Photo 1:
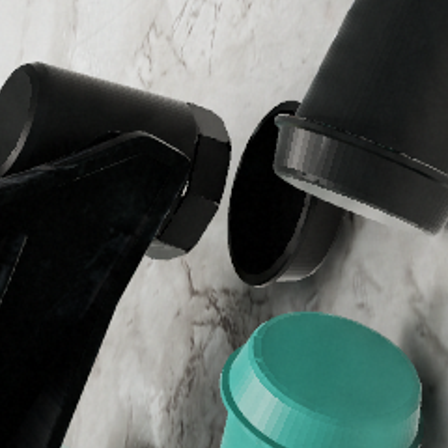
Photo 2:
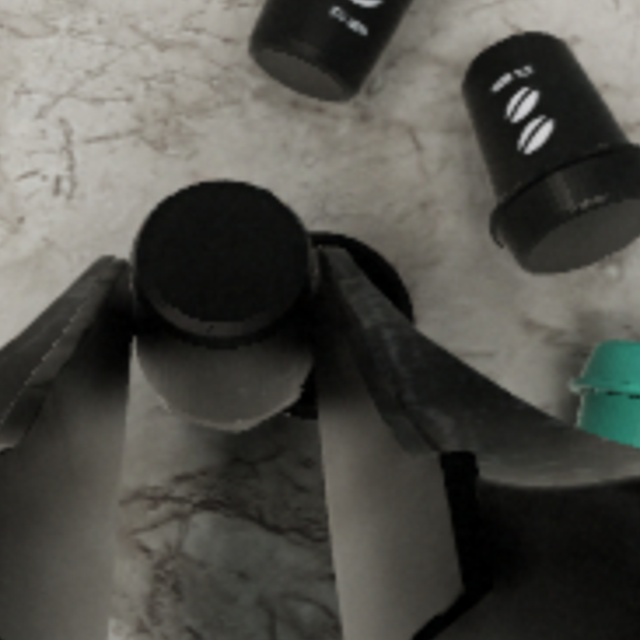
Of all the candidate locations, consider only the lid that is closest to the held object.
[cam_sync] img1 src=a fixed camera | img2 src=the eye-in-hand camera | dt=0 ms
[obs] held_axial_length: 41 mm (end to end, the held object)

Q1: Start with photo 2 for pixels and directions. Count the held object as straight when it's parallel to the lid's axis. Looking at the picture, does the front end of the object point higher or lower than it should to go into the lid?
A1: lower
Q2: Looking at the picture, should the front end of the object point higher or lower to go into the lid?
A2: higher
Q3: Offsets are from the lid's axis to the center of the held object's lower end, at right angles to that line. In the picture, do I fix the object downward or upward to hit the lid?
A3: Fix it upward in the picture.
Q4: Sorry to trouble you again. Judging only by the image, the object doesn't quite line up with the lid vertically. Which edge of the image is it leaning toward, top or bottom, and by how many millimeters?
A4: Bottom, 7 mm
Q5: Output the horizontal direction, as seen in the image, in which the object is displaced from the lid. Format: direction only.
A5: left
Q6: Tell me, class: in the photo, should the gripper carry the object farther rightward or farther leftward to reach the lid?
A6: It should carry it farther rightward.
